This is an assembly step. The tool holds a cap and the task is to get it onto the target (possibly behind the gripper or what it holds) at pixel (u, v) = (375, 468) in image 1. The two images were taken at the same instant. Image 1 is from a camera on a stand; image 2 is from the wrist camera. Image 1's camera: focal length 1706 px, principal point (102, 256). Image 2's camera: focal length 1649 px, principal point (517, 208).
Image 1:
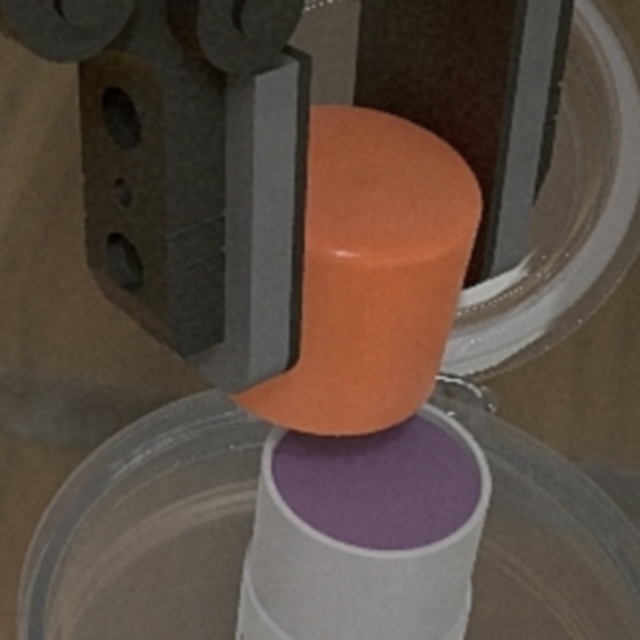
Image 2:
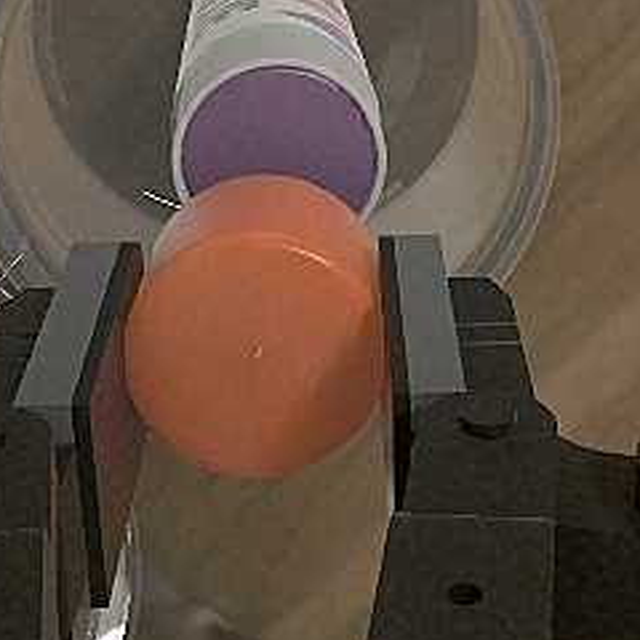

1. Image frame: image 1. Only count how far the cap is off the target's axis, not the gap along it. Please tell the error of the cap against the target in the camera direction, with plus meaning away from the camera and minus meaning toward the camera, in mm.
+10.7 mm

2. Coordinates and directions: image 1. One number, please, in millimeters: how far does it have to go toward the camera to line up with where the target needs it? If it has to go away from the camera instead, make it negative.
+10.7 mm
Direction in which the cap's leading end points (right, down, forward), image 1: [-0.08, 0.76, 0.64]

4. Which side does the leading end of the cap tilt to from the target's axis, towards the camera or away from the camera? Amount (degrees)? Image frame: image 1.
1 deg towards

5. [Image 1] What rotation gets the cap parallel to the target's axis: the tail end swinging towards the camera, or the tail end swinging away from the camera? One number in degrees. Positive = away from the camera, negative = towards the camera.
-1
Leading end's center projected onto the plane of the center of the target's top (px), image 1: (312, 389)
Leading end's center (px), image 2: (266, 288)
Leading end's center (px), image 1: (317, 348)
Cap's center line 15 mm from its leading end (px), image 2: (260, 329)
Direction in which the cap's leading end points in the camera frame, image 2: [-0.10, -0.24, 0.96]
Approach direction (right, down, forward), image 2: [-0.16, -0.28, 0.95]
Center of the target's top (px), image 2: (280, 162)

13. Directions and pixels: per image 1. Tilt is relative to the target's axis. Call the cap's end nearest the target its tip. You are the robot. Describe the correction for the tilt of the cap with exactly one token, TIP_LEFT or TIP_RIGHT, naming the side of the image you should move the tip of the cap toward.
TIP_RIGHT

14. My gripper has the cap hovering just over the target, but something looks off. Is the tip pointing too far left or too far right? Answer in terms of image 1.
Too far left.
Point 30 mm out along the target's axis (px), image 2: (286, 237)
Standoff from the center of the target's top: 6.3 mm
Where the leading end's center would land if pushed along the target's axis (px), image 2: (265, 271)
